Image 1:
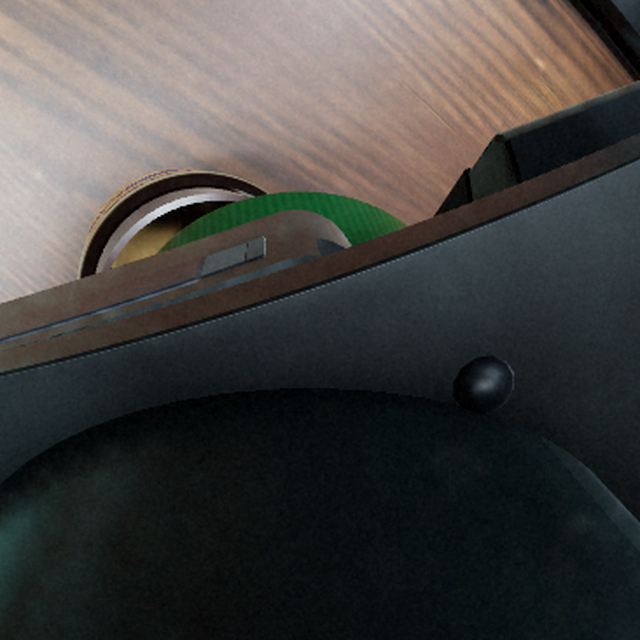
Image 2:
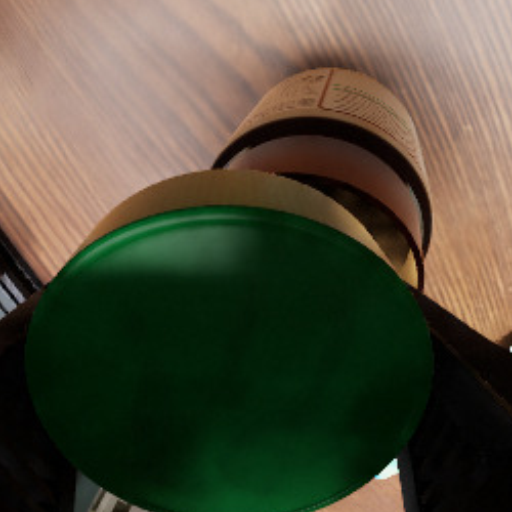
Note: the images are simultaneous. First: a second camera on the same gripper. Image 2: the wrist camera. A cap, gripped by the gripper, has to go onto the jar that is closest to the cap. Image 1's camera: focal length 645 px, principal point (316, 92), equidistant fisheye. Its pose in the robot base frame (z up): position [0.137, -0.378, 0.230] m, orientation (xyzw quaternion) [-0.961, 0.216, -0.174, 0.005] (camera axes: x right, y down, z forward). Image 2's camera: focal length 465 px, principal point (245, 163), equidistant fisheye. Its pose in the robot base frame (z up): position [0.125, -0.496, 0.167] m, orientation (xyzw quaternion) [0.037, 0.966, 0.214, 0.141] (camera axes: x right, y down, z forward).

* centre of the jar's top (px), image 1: (219, 316)
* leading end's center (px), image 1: (292, 340)
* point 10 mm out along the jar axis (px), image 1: (227, 327)
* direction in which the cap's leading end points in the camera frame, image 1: [-0.15, -0.25, 0.96]
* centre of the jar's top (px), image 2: (299, 283)
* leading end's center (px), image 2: (229, 335)
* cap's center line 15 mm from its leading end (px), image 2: (228, 380)
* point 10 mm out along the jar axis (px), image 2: (291, 312)
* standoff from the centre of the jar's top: 0.023 m
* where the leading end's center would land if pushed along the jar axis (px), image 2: (257, 266)
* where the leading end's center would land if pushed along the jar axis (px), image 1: (263, 314)
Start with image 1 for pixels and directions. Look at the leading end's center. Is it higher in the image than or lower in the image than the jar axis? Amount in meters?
0.000 m
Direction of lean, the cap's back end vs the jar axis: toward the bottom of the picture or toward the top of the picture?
down
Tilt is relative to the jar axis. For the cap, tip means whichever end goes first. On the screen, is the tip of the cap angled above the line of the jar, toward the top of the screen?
Yes
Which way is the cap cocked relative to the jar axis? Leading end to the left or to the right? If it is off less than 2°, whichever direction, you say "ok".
right
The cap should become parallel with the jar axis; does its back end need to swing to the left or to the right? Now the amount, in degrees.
right, 9.6°
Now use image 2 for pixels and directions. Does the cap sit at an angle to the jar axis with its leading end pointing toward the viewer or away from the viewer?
away
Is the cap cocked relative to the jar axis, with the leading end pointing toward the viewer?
no
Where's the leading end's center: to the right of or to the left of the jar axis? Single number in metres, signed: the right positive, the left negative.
-0.011
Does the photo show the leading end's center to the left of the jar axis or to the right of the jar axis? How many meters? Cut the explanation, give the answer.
left, 0.011 m
